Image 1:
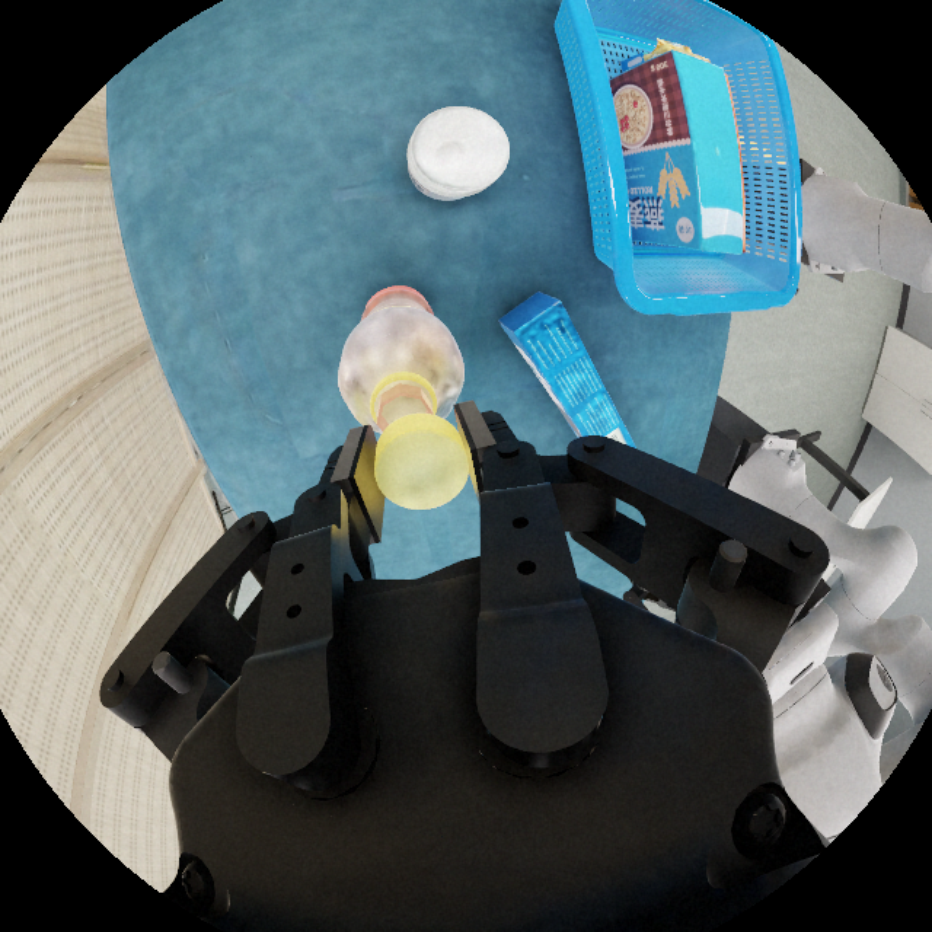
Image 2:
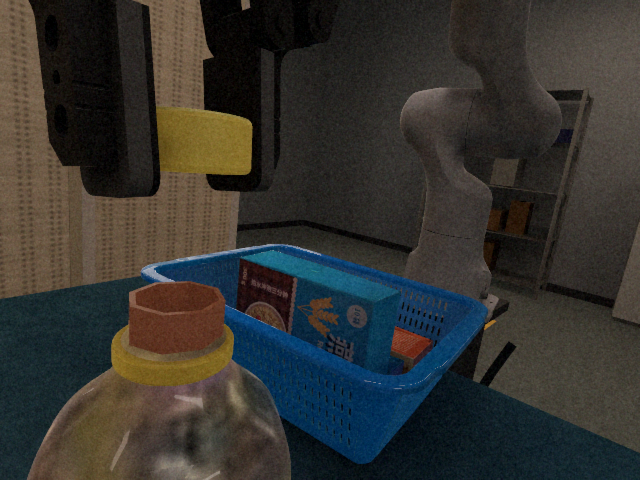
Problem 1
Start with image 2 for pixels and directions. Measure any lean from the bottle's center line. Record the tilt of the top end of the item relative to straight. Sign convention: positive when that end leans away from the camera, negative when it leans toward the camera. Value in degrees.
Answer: 2°

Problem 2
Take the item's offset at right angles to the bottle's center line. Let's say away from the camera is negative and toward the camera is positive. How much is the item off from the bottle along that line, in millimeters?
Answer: -4.9 mm

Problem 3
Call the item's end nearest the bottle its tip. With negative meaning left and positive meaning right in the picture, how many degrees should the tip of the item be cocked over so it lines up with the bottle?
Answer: -2°

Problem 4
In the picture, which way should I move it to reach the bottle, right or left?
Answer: left
